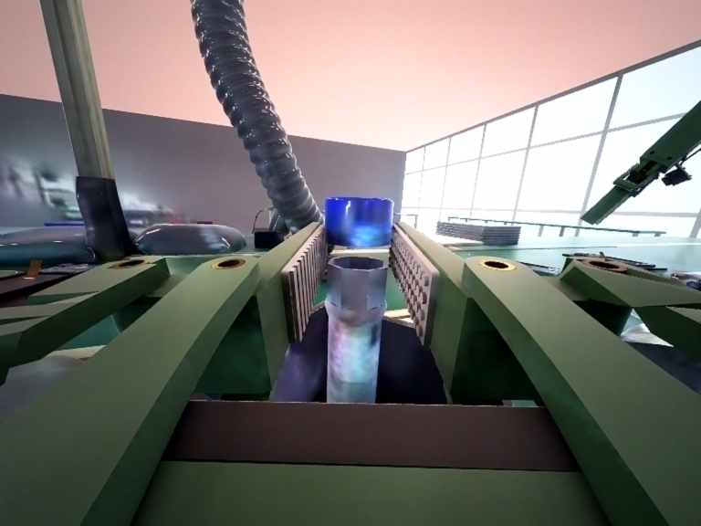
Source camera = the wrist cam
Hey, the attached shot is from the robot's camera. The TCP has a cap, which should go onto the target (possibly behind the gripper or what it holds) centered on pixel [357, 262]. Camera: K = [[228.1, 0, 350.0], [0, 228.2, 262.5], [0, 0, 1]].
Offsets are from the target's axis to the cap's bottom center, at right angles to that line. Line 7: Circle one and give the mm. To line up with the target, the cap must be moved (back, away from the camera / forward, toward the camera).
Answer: Forward, toward the camera, 15 mm

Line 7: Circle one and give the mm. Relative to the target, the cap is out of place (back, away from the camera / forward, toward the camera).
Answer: Back, away from the camera, 15 mm

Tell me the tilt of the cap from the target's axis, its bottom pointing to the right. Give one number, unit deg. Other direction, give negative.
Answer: 1

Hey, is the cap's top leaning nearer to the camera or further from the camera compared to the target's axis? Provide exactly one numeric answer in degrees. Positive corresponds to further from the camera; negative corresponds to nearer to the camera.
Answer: -1
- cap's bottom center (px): [357, 241]
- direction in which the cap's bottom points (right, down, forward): [-0.03, 0.97, 0.26]
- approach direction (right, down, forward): [-0.04, 0.97, 0.24]
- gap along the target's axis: 8 mm
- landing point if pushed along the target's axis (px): [356, 255]
